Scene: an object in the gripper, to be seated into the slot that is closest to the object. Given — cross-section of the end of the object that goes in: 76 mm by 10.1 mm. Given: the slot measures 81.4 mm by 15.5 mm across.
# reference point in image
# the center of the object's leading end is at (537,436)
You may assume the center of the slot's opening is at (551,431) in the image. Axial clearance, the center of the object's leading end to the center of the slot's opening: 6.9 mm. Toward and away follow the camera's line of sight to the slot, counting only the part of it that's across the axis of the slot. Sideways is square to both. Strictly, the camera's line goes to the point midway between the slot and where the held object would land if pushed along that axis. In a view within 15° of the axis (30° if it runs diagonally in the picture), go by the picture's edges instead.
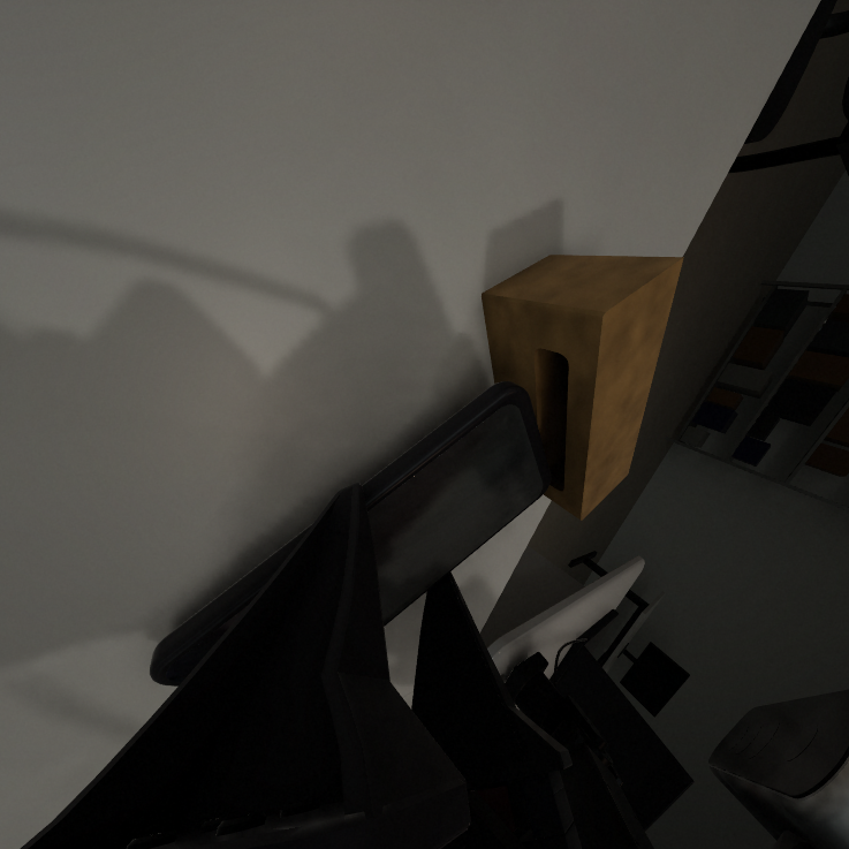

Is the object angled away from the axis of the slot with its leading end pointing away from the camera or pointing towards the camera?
towards
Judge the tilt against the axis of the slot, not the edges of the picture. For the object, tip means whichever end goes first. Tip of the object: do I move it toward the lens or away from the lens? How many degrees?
Away from the lens, 12°
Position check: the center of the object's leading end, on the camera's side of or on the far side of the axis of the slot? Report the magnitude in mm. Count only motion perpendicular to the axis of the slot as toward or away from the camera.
far side, 0.5 mm
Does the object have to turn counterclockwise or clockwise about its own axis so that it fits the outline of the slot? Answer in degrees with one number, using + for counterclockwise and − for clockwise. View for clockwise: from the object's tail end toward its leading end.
-1
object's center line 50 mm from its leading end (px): (450,506)
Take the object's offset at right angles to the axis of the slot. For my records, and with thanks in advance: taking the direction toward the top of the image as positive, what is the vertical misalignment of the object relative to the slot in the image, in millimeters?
+2.2 mm
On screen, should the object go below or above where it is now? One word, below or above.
below
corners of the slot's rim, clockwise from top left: (533,346), (569,356), (563,493), (539,478)
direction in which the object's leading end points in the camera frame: [0.79, -0.61, 0.09]
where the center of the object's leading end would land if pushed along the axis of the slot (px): (547,428)
